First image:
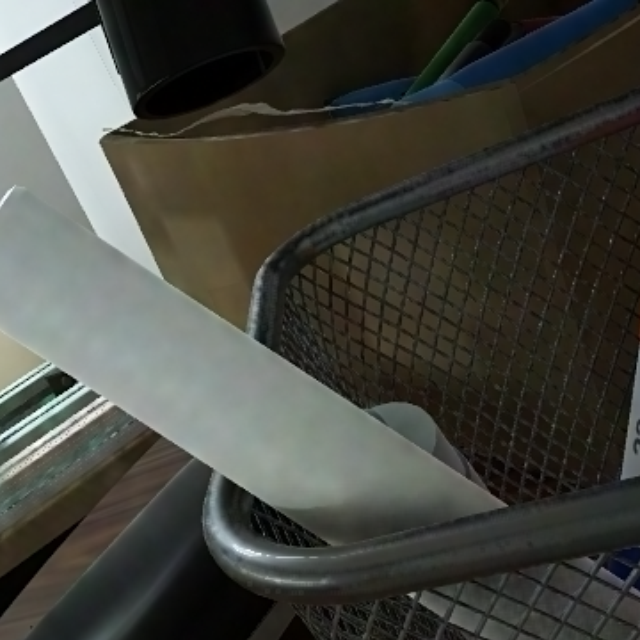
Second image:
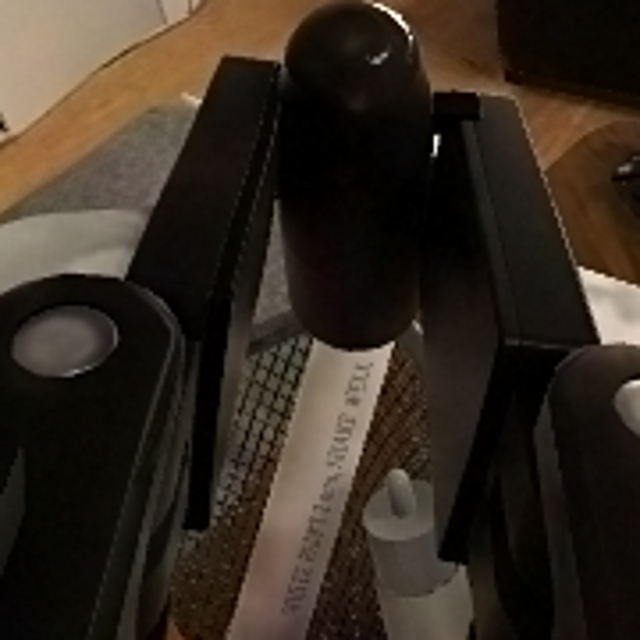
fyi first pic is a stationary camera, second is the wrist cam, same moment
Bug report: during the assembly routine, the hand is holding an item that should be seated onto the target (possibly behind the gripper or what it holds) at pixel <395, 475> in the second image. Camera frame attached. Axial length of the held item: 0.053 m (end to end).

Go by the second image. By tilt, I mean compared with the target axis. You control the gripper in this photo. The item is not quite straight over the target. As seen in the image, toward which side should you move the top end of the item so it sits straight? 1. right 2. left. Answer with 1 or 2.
2
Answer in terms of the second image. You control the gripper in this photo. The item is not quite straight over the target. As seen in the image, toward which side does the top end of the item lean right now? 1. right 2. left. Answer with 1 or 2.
1
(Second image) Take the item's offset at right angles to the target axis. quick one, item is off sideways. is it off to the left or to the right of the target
to the right
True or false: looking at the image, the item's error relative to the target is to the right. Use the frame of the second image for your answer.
True
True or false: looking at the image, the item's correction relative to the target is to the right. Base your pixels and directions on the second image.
False
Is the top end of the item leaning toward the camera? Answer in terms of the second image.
Yes
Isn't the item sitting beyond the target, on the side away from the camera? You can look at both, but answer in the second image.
No
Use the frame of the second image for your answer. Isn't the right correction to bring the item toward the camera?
No
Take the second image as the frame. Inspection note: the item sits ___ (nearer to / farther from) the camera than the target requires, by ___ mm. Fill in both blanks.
Nearer to, 2.6 mm
